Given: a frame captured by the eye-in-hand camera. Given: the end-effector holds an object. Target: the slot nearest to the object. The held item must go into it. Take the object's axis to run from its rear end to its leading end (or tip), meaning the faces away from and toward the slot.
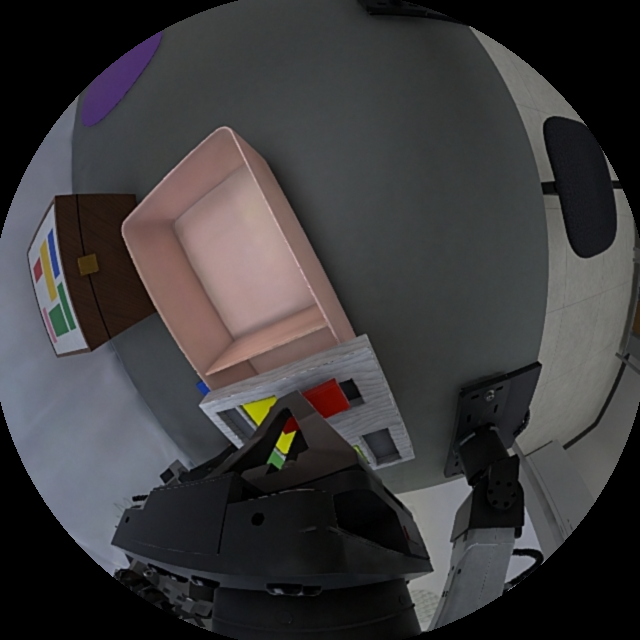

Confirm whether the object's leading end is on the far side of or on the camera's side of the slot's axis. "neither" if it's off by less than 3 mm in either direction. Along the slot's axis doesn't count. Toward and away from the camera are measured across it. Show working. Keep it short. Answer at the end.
Leading end at [308, 404], slot at [324, 403]
Gap along the axis ≈ 5.2 mm
Pushed straight in, it lands at [309, 398]
Its miss has a component of 2.5 px towards the camera
Scale that way ≈ 1.18 px/mm
Offset = 2.5 / 1.18 = 2.1 mm
Final answer: neither
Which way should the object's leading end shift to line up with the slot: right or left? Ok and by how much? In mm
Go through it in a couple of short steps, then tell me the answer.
Leading end at [308, 404], slot at [324, 403]
Gap along the axis ≈ 5.2 mm
Pushed straight in, it lands at [309, 398]
Its miss has a component of 15.0 px left
Scale that way ≈ 1.65 px/mm
Offset = 15.0 / 1.65 = 9.1 mm
Final answer: 9.1 mm right
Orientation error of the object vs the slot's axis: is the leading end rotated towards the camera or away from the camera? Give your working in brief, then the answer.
Leading end at [308, 404]
10 mm back along its center line: [309, 414]
If it were straight, that would be at [306, 416]
The difference has a component of 1.7 px towards the camera
At about 1.21 px/mm, that's 1.7 / 1.21 = 1.4 mm
Its rear end leans asin(1.4 / 10) = 8° that way, so its leading end points away from the camera
Final answer: away
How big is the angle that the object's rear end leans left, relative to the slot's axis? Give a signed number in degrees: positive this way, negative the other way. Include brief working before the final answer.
Leading end at [308, 404]
10 mm back along its center line: [309, 414]
If it were straight, that would be at [306, 416]
The difference has a component of 2.6 px right
At about 1.82 px/mm, that's 2.6 / 1.82 = 1.4 mm
Its rear end leans asin(1.4 / 10) = 8° that way, so its leading end points left
Final answer: -8
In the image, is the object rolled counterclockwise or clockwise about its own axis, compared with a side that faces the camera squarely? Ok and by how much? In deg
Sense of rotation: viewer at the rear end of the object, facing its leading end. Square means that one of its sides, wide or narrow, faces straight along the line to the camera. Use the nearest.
27 degrees counterclockwise
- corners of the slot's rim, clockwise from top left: [283, 400], [352, 378], [366, 404], [300, 423]
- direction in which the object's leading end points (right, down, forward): [-0.07, -0.26, 0.96]
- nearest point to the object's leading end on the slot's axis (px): [323, 409]
